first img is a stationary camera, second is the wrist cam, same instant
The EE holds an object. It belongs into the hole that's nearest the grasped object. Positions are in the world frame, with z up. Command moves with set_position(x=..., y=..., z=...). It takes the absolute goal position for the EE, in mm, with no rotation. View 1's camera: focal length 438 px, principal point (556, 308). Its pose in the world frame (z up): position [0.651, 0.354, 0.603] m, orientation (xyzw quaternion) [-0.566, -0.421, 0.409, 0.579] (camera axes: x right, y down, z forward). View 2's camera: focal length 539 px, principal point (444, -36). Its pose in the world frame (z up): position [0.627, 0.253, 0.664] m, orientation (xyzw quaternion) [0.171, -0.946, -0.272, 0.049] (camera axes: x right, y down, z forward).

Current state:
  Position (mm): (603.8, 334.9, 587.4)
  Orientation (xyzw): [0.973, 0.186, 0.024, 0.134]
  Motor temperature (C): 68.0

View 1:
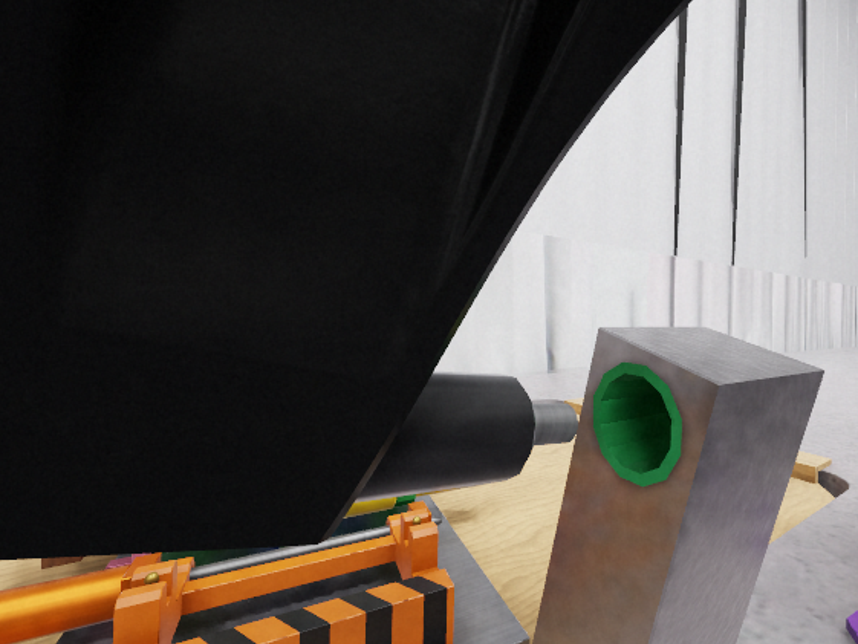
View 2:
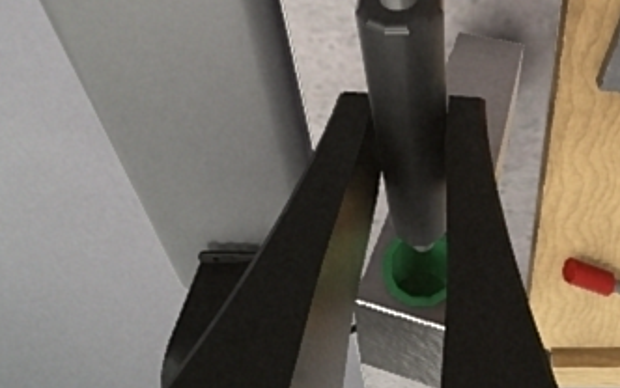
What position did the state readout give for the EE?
(603.8, 334.9, 587.4)
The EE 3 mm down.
set_position(x=603.8, y=334.9, z=584.4)
